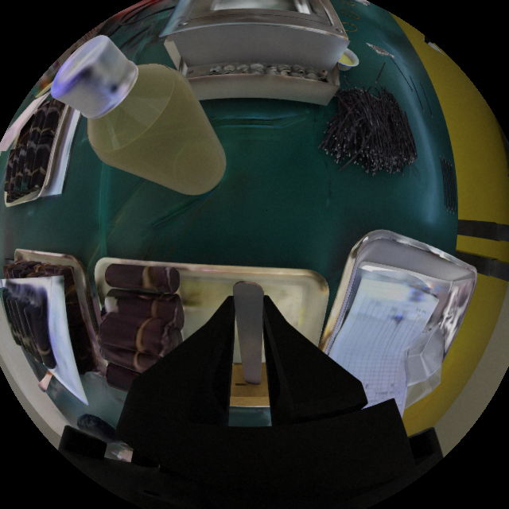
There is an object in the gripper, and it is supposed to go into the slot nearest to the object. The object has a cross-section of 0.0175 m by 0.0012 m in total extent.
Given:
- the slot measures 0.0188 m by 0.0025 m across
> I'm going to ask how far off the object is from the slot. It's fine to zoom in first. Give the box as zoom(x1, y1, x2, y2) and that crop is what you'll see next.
zoom(210, 330, 310, 430)
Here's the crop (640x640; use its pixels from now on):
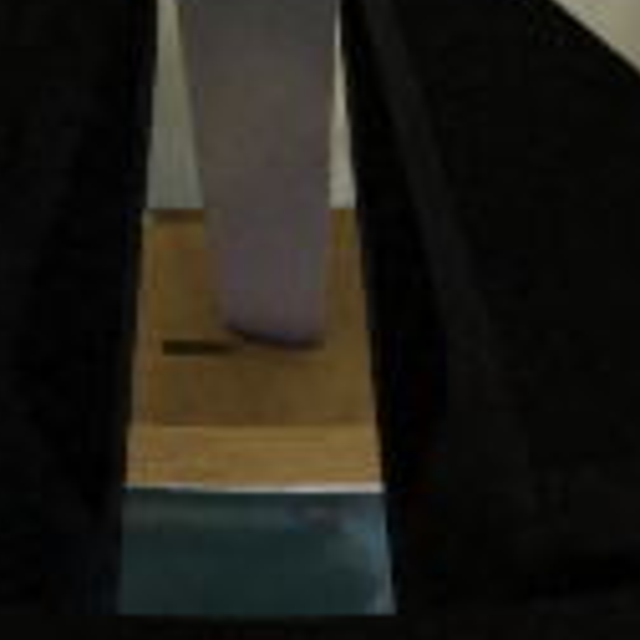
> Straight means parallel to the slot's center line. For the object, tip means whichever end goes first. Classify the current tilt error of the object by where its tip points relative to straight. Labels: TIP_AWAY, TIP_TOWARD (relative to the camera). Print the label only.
TIP_AWAY
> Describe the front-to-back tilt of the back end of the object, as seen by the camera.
Leaning toward the camera
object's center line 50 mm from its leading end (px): [266, 227]
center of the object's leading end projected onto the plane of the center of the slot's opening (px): [273, 347]
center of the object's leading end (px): [273, 344]
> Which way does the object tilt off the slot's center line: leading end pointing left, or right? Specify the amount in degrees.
0°
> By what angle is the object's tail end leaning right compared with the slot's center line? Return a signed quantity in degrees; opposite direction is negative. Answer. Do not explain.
0
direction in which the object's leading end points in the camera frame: [0.01, 0.86, 0.52]
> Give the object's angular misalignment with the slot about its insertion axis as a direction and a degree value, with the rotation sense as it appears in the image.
clockwise 12 deg
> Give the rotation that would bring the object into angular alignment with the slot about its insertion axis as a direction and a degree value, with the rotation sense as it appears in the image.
anticlockwise 12 deg
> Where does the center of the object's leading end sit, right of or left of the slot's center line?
right
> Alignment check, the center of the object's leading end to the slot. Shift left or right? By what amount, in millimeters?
left, 10 mm
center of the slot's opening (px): [216, 348]
